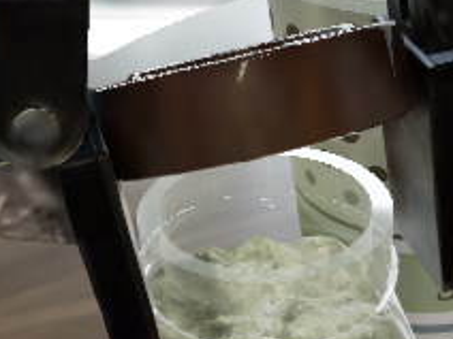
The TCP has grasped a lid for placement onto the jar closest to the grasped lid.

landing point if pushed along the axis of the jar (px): (263, 210)
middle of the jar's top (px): (264, 206)

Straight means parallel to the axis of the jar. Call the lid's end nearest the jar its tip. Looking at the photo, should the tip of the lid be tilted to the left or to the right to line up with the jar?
To the left.

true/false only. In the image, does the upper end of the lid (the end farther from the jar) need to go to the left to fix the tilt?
false

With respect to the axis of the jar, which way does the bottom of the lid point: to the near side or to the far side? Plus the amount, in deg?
near side, 22°

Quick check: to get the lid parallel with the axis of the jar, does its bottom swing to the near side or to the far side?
far side

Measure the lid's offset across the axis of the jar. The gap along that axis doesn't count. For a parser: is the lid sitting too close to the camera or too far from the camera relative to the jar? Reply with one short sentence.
It is too close to the camera.

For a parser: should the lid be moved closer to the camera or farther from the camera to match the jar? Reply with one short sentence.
It should be moved farther from the camera.
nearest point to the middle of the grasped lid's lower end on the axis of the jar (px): (262, 135)
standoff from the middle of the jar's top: 12 mm
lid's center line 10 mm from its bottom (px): (245, 70)
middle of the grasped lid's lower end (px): (261, 139)
